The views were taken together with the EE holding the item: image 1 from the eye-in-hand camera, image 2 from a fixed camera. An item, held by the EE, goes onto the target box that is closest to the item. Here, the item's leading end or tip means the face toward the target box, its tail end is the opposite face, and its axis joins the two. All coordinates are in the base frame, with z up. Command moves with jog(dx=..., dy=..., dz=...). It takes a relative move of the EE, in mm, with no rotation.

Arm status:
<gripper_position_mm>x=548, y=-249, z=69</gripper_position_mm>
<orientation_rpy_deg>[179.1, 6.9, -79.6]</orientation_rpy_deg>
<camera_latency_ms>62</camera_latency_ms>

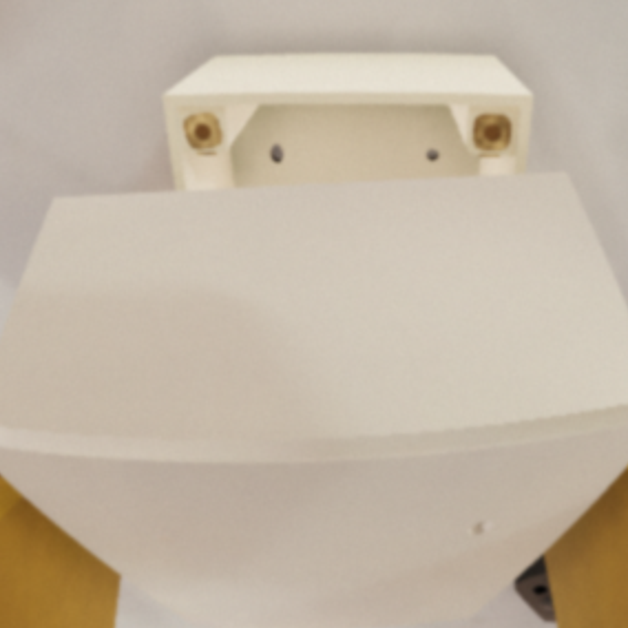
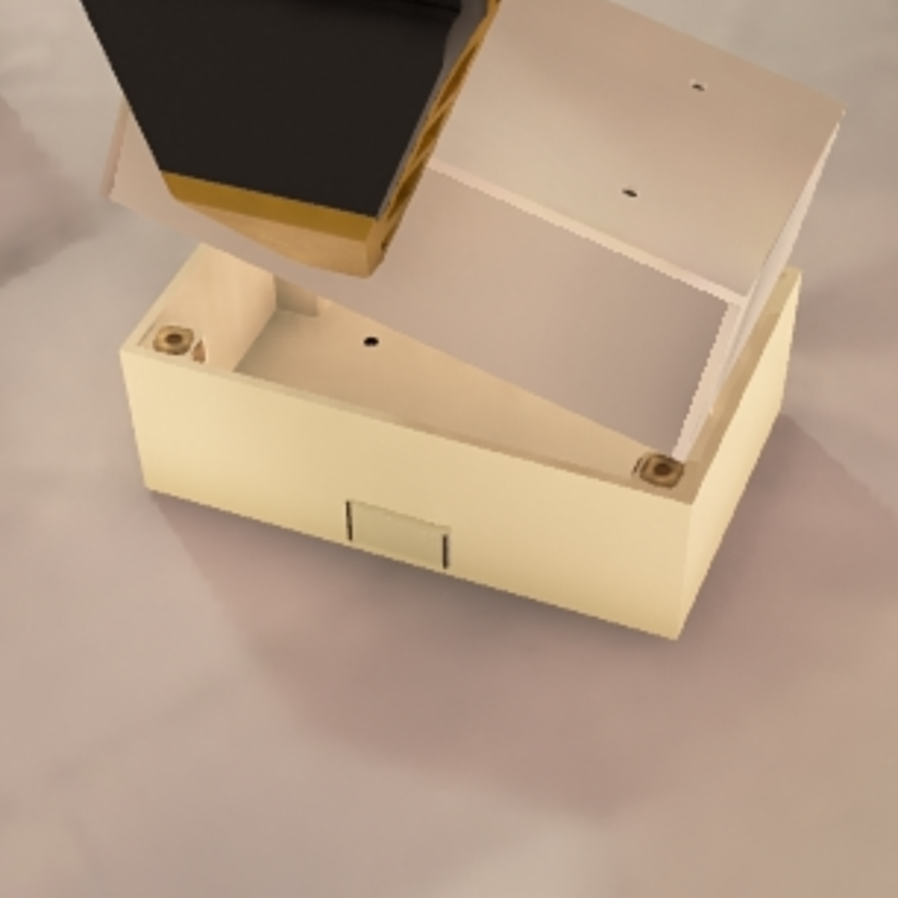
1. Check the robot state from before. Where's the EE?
x=548, y=-249, z=69
